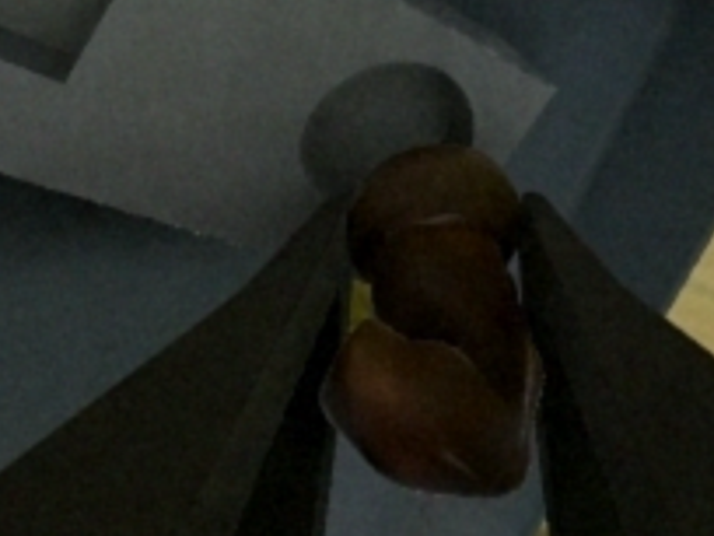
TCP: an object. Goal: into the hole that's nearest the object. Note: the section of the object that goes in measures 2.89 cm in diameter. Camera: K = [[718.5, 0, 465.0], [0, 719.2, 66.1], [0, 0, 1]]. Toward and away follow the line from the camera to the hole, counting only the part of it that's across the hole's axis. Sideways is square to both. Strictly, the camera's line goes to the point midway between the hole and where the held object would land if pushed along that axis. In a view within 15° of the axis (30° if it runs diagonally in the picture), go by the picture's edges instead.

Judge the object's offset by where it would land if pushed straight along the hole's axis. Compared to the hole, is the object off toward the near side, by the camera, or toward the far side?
Toward the far side, 8 mm.
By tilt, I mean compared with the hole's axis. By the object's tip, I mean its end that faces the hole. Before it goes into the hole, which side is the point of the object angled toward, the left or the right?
It's angled toward the right.
